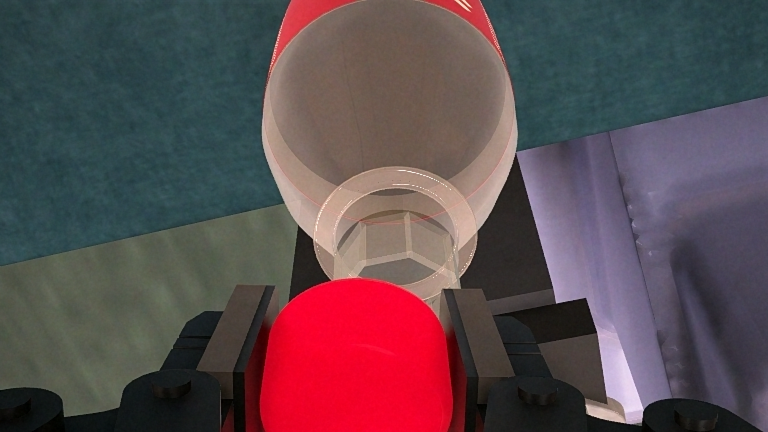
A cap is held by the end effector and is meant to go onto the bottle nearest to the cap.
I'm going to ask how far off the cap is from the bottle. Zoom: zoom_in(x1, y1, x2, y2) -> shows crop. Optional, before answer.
zoom_in(190, 92, 530, 432)
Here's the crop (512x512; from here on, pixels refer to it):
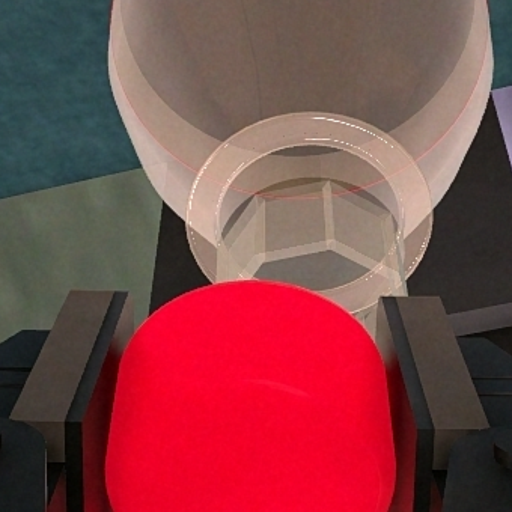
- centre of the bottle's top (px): (314, 320)
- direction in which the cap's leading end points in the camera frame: [-0.01, -0.55, 0.84]

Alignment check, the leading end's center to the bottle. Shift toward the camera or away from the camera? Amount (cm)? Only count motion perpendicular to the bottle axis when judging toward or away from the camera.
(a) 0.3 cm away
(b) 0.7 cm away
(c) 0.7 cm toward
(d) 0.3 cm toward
a

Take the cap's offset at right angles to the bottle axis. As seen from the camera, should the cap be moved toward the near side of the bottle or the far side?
far

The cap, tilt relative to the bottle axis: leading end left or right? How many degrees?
0.2 deg left
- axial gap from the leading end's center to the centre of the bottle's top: 1.5 cm

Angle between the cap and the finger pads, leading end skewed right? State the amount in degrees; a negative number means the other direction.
-1.1
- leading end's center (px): (252, 380)
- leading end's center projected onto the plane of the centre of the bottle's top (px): (253, 299)
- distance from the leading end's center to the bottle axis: 0.8 cm
